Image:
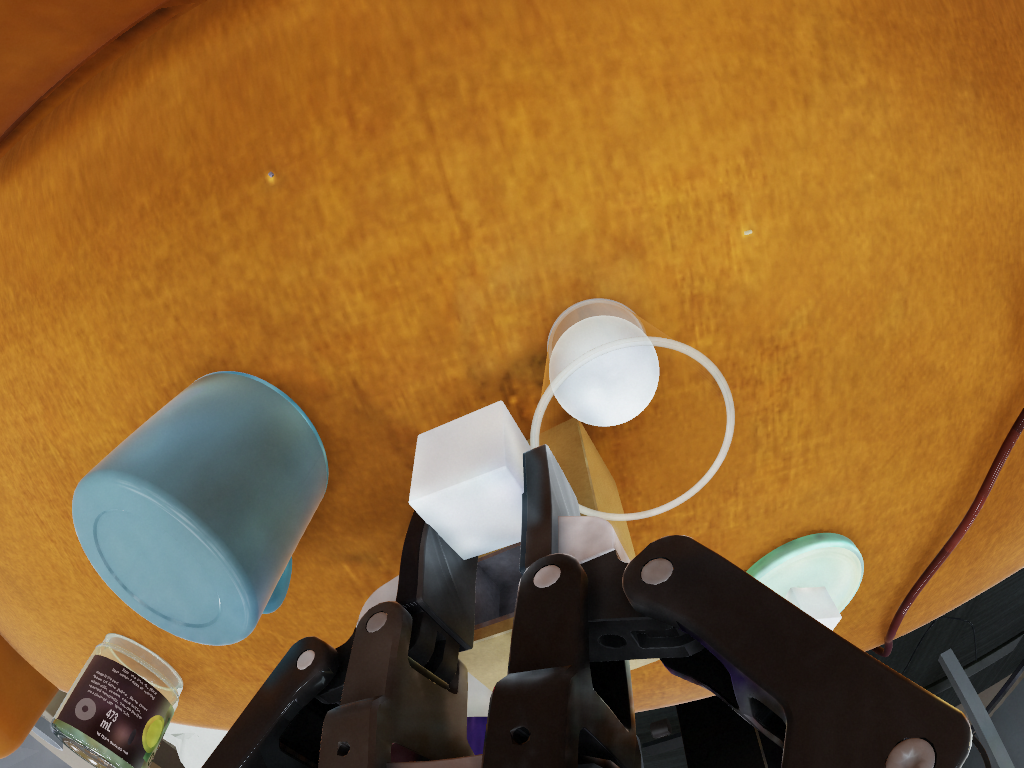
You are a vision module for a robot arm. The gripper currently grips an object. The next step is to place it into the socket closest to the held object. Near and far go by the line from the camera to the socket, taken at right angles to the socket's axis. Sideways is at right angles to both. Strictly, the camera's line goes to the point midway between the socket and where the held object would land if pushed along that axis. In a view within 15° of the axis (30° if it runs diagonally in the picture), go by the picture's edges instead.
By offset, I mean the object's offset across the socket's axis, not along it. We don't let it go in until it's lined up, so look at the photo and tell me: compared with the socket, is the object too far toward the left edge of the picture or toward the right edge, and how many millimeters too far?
Toward the right edge, 9.8 mm

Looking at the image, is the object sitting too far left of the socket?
No

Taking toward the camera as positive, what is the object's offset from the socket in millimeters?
5.1 mm

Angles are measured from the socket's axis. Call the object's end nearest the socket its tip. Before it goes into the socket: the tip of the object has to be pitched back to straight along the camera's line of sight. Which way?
Toward the lens

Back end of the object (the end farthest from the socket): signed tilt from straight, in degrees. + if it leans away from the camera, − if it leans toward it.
-9.7°
